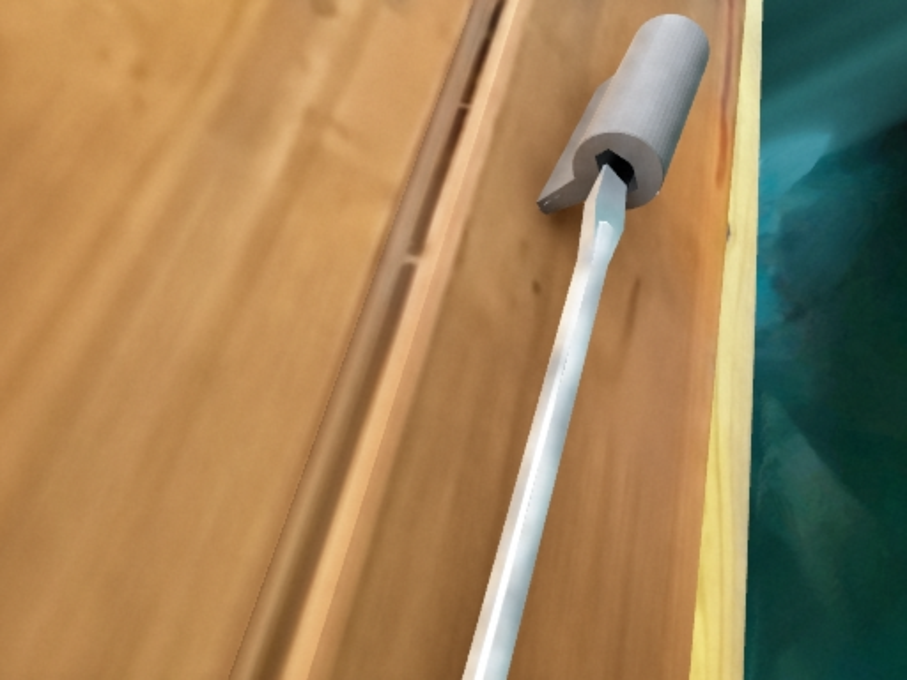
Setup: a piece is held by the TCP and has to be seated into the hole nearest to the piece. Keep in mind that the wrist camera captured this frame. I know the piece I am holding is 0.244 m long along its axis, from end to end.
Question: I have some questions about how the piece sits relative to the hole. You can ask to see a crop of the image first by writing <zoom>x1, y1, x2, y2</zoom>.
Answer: <zoom>530, 80, 710, 260</zoom>
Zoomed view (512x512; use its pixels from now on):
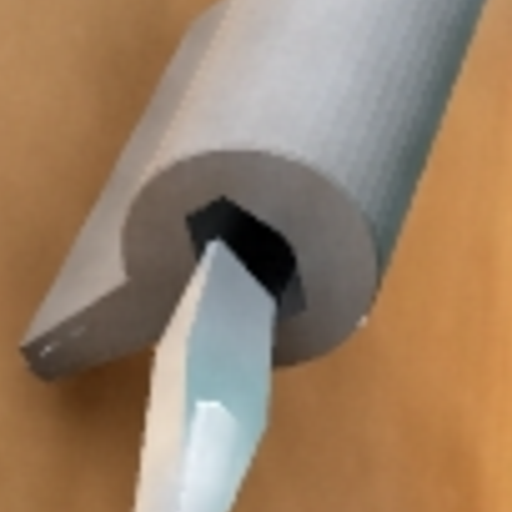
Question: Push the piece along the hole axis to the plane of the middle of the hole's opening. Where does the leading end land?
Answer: [248, 256]
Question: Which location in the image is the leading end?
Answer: [241, 272]
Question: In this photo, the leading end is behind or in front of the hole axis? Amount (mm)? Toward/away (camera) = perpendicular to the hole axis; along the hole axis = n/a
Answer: in front, 0.7 mm
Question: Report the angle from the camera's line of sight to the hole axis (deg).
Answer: 36 degrees
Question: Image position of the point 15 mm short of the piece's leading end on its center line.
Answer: [203, 418]
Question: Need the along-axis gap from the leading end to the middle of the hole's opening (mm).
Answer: 2.1 mm
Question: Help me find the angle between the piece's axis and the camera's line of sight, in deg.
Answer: 44 degrees
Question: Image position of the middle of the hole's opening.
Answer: [246, 263]
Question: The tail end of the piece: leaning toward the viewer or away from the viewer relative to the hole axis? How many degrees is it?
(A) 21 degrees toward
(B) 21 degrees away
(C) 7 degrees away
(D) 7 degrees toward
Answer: C
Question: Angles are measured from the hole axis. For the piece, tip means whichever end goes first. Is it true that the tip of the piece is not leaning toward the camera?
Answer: No
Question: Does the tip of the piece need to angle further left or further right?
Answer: Further right
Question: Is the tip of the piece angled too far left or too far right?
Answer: Too far left
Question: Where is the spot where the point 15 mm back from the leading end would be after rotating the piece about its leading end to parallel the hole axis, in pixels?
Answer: [188, 392]
